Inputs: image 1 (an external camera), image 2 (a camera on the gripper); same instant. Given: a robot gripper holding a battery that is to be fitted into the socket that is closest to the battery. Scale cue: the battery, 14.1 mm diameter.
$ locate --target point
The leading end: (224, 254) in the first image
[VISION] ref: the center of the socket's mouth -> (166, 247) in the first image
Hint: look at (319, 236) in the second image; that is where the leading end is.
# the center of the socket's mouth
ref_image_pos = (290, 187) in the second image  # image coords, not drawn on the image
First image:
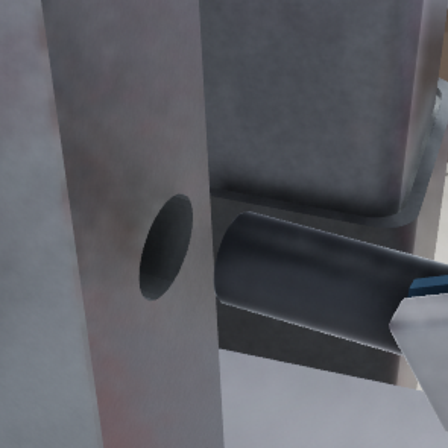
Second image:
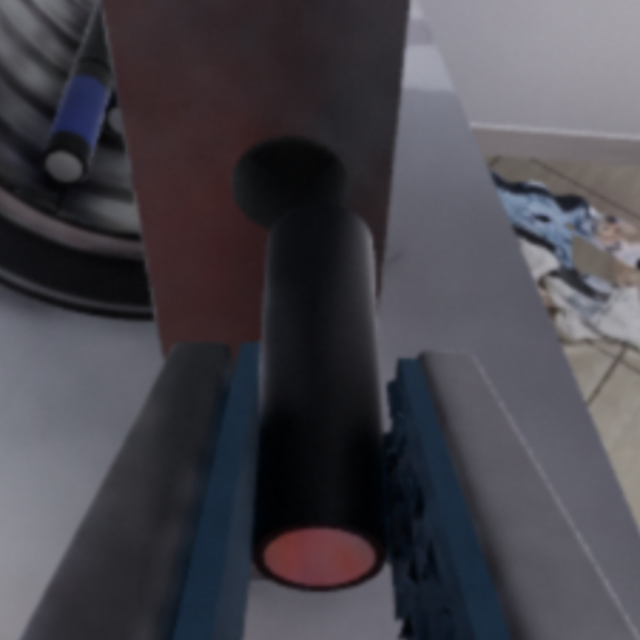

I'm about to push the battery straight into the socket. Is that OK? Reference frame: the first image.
Not yet. Move the battery 1.6 mm toward the bottom of the picture and 4.6 mm to the near side. Then guide it straight in.
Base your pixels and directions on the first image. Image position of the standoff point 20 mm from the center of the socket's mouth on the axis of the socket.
(289, 285)
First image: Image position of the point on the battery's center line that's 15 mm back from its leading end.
(316, 279)
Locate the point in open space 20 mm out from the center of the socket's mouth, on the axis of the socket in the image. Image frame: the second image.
(284, 287)
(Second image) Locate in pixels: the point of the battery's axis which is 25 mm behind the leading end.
(319, 371)
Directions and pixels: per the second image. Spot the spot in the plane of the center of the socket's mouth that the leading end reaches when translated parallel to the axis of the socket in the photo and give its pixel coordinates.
(320, 201)
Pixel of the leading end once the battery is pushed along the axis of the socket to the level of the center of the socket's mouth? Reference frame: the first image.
(181, 240)
